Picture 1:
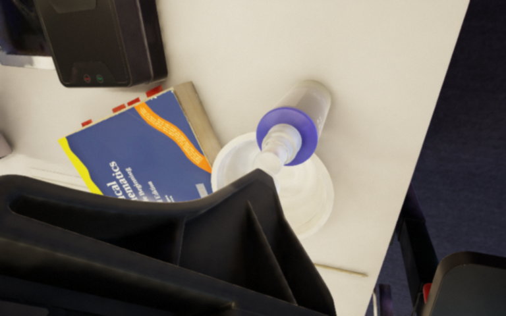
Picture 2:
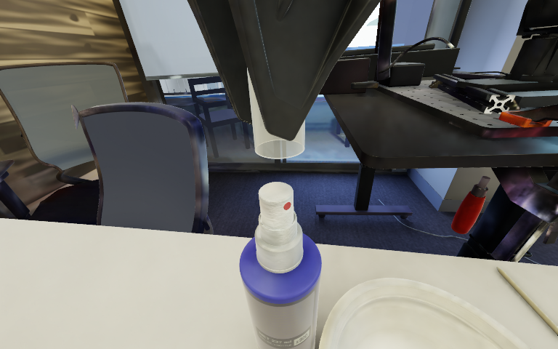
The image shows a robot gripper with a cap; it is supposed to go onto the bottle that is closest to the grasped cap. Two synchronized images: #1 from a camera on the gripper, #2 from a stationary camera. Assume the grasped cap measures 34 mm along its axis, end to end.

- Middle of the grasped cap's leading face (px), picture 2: (279, 148)
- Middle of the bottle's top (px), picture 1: (268, 164)
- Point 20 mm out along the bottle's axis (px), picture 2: (273, 153)
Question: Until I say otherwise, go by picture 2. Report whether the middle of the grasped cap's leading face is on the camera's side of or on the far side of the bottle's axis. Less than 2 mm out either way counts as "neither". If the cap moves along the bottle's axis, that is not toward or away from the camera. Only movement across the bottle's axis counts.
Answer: neither
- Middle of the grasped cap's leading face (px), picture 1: (261, 184)
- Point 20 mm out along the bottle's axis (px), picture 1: (259, 178)
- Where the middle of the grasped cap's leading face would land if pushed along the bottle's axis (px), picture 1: (271, 168)
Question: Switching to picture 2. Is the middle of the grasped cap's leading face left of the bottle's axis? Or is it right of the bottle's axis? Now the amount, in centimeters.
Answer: 0.31 cm right
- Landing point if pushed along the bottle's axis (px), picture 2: (282, 188)
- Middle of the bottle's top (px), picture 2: (275, 190)
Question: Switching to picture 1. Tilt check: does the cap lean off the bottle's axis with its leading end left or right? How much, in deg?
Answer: 0°
